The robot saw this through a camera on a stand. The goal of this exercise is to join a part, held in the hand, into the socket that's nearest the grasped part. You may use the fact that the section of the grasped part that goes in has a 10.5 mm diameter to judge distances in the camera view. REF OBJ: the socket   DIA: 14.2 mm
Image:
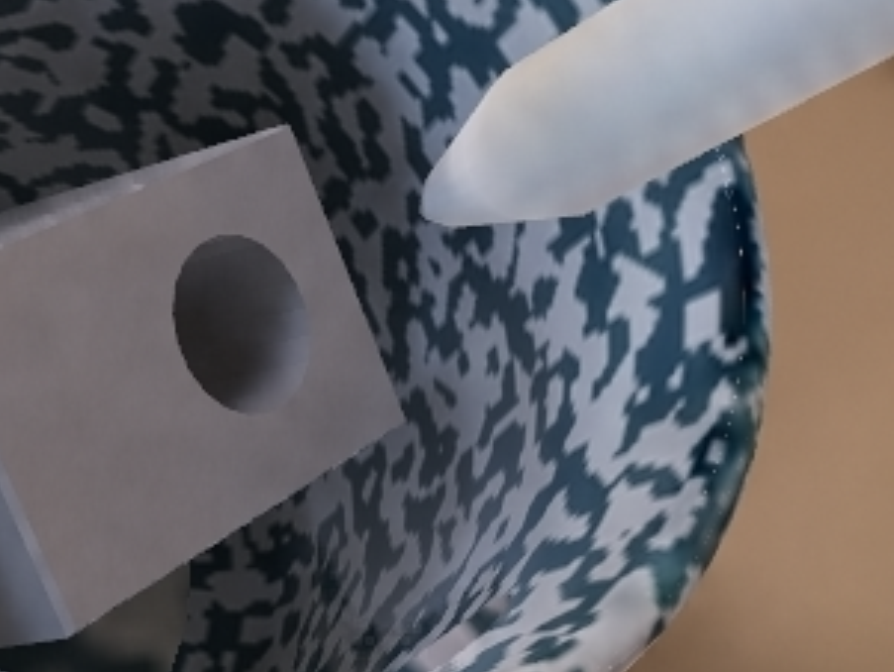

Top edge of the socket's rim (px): (218, 234)
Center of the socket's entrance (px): (244, 324)
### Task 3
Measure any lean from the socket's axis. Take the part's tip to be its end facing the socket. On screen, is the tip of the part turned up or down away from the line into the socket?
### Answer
down
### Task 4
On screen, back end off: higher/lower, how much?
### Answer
Higher, 8°
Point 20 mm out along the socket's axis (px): (436, 277)
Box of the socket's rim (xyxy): [173, 234, 309, 414]
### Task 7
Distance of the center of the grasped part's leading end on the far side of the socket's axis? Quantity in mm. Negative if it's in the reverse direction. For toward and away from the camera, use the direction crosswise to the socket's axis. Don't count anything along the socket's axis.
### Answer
-4
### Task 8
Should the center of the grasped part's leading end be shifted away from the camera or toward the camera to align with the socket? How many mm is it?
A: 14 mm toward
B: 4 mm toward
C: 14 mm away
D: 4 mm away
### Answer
D
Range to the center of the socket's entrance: 17.4 cm
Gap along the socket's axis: 24 mm
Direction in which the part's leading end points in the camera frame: [-0.63, 0.22, 0.74]
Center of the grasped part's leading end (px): (427, 210)
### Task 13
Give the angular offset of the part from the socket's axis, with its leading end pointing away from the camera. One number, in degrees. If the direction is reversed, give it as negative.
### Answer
15
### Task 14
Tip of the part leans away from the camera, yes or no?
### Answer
Yes
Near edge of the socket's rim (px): (177, 342)
